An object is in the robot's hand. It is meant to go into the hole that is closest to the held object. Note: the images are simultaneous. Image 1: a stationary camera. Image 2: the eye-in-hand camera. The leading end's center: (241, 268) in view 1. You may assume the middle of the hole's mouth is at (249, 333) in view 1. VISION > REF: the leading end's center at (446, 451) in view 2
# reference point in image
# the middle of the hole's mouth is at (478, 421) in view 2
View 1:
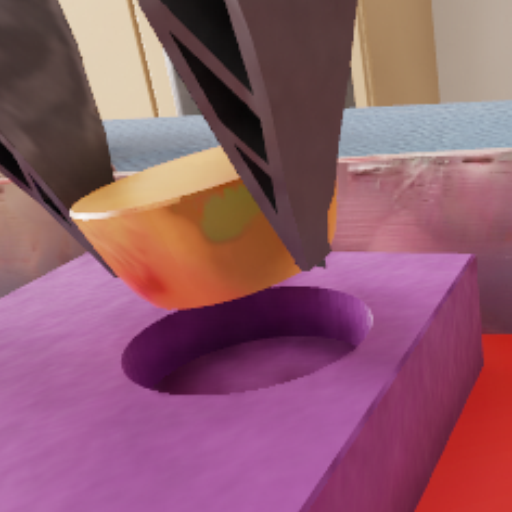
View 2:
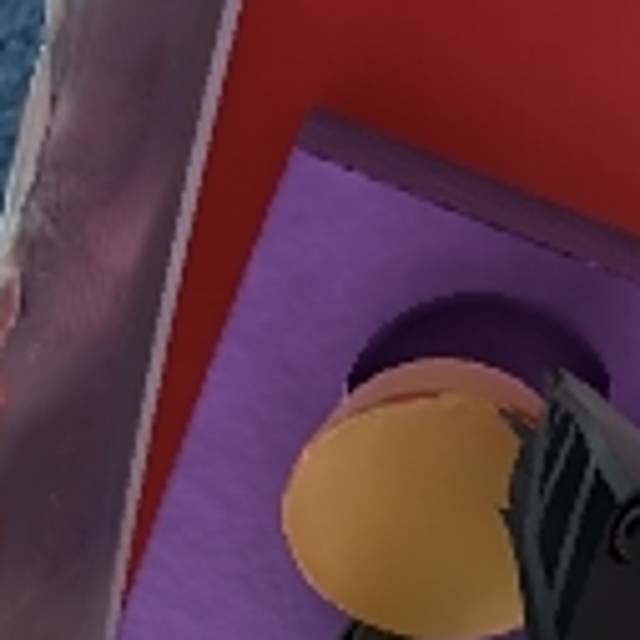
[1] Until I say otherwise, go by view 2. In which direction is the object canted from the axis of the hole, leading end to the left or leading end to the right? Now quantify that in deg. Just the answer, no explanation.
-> right, 2°
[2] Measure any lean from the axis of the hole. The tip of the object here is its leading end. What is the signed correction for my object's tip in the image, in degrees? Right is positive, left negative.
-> -2°
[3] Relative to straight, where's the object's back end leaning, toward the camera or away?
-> It's leaning away from the camera.
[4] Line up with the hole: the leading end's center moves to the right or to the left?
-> right
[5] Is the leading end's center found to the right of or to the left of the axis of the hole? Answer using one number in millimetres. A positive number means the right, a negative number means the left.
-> -4.4
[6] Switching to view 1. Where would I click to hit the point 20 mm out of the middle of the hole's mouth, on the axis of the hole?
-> (224, 211)
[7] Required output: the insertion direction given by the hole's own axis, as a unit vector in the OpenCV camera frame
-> [0.09, 0.91, 0.42]
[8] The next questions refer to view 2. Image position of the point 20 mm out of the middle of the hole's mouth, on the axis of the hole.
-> (480, 489)
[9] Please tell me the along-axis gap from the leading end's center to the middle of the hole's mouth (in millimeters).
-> 9.3 mm
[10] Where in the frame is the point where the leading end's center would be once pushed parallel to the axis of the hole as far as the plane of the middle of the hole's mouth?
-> (447, 421)
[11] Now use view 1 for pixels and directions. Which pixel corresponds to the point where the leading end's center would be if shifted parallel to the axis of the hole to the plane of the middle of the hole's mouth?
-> (252, 322)
